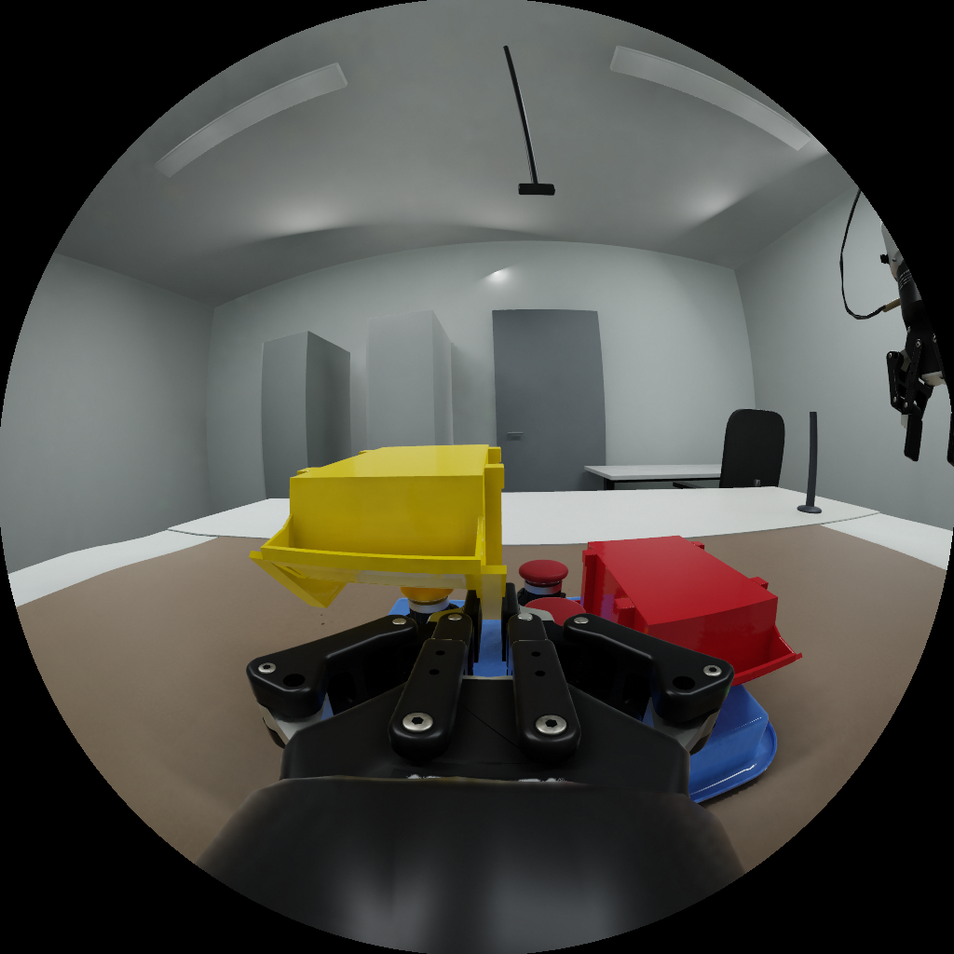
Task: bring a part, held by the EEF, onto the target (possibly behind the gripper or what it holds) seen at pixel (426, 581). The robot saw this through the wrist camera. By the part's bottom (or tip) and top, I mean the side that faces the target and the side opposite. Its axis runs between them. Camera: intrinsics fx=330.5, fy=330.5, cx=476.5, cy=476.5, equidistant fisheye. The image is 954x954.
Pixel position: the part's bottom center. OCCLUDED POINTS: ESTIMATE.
(424,561)

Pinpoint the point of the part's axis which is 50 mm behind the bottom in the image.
(419,494)

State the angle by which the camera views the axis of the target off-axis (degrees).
66 degrees

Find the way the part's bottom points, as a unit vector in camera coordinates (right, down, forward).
[0.02, 0.98, 0.19]

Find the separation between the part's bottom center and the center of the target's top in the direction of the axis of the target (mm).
14.9 mm

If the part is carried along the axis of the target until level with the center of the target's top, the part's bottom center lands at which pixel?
(426,580)

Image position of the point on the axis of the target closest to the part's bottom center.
(425,562)

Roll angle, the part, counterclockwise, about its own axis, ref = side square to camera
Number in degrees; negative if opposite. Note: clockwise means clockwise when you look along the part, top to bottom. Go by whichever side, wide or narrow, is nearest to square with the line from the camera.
-14

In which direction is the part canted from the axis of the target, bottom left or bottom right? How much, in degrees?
0 degrees

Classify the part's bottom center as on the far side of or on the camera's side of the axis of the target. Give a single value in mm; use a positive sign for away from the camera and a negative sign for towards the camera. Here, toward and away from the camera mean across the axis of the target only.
2.4

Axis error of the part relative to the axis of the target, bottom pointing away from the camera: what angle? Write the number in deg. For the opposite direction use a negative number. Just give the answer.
4

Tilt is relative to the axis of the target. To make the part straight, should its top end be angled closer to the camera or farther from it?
It should be angled farther from the camera.
